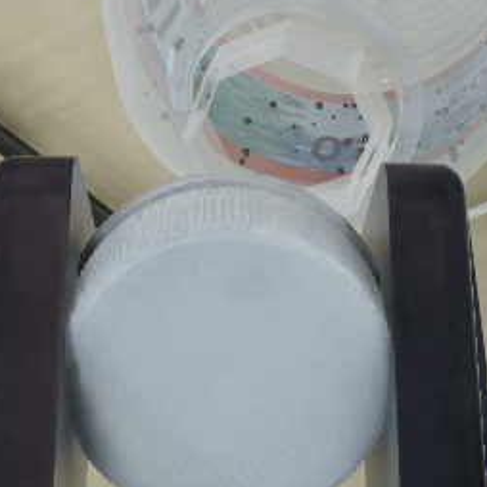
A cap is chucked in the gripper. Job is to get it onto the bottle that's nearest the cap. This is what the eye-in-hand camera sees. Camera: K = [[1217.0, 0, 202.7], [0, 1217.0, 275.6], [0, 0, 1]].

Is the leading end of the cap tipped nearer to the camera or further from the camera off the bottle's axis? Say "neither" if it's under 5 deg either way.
further
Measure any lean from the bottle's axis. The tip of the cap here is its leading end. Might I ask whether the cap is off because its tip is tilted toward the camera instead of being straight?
No
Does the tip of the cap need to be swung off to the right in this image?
Yes.
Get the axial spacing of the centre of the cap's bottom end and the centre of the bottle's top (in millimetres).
34.6
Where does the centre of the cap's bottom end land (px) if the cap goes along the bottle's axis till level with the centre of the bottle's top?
(277, 162)
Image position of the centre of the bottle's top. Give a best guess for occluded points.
(282, 143)
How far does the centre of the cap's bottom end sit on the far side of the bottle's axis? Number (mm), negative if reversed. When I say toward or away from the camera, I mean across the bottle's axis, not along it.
2.4
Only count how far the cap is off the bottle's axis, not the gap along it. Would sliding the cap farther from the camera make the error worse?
Yes
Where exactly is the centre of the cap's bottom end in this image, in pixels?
(225, 324)
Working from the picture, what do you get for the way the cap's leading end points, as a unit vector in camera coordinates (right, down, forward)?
[0.02, -0.37, 0.93]
